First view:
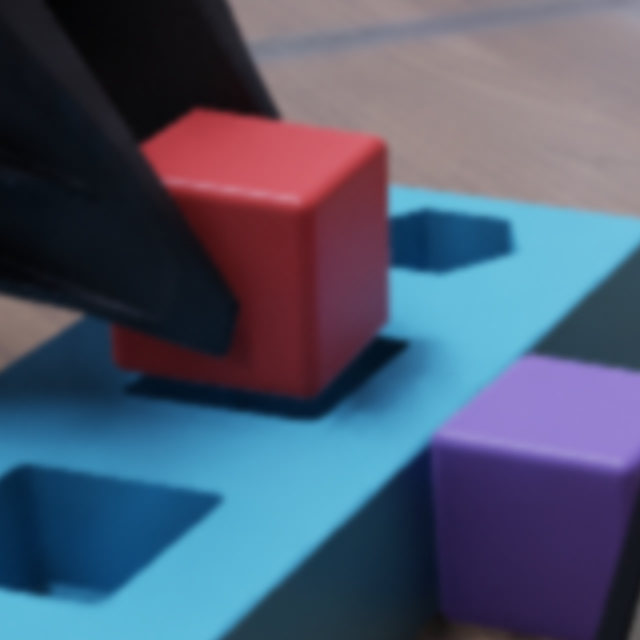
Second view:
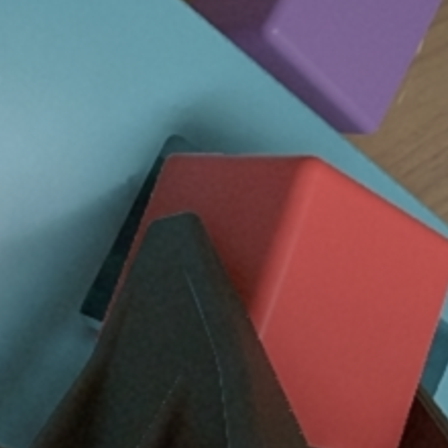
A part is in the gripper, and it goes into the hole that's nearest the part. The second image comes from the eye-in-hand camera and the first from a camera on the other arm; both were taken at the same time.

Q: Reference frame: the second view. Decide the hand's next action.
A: Tilt the part's rear end 3 degrees down in the image, pivoting on its leading end. Twist it 5 degrees clockwise, as seen from its rear end. Move the part 2.5 mm up in the image. Then push it straight in.
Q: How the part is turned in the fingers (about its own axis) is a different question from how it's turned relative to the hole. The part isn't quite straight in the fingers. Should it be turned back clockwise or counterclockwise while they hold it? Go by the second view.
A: It should be turned back clockwise, 2 degrees.
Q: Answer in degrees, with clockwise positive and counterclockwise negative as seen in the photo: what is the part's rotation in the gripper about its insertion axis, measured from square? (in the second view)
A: -2°
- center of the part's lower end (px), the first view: (256, 348)
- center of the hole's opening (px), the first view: (270, 366)
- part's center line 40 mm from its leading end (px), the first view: (248, 158)
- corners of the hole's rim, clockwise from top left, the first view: (116, 393), (228, 313), (414, 340), (316, 423)
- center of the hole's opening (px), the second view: (199, 265)
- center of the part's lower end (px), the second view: (205, 280)
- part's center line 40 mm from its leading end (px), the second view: (352, 322)
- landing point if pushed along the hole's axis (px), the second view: (195, 276)
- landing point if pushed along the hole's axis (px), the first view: (258, 365)
